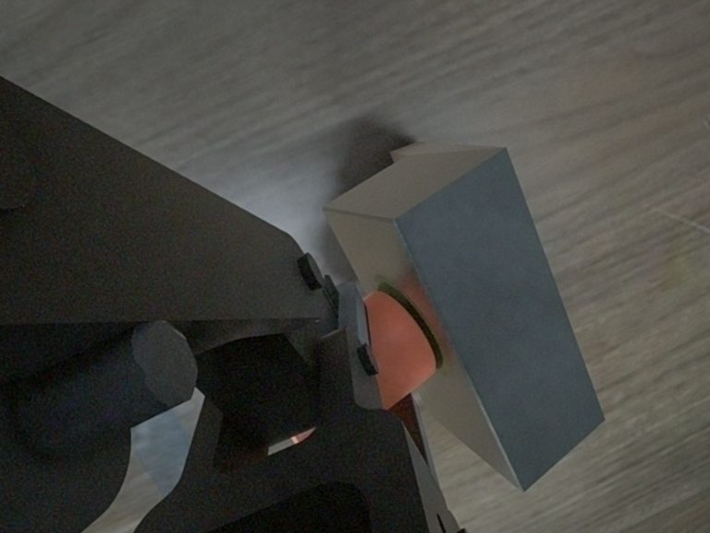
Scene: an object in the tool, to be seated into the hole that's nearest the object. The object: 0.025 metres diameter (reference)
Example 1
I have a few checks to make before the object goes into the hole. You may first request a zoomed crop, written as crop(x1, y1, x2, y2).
crop(310, 200, 500, 390)
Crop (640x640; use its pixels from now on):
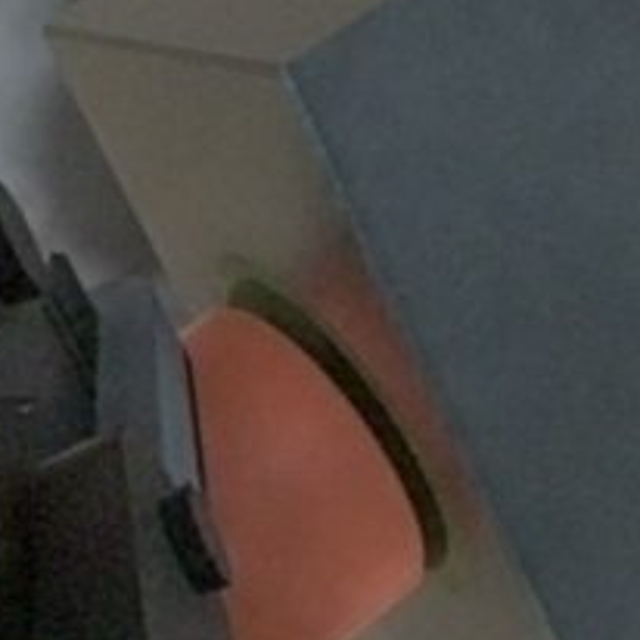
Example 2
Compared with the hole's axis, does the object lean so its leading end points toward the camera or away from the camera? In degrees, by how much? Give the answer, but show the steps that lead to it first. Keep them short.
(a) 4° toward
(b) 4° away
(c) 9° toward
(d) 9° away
Leading end at (309, 447)
10 mm back along its center line: (205, 525)
If it were straight, that would be at (202, 525)
The difference has a component of 1.8 px toward the camera
At about 2.44 px/mm, that's 1.8 / 2.44 = 0.7 mm
Its tail end leans asin(0.7 / 10) = 4° that way, so its leading end points away from the camera
So: b
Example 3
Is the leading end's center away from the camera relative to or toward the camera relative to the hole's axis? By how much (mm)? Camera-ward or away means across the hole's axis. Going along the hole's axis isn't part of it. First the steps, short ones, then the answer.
Leading end at (309, 447), hole at (332, 424)
Gap along the axis ≈ 2.9 mm
Pushed straight in, it lands at (340, 425)
Its miss has a component of 5.7 px toward the camera
Scale that way ≈ 3.63 px/mm
Offset = 5.7 / 3.63 = 1.6 mm
So: toward, 1.6 mm
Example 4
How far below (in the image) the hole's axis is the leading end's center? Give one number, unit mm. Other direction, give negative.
0.4
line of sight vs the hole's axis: 74°
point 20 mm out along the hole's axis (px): (117, 578)
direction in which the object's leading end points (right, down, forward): [0.79, -0.52, 0.32]
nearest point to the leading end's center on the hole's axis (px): (302, 446)
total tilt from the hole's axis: 4°
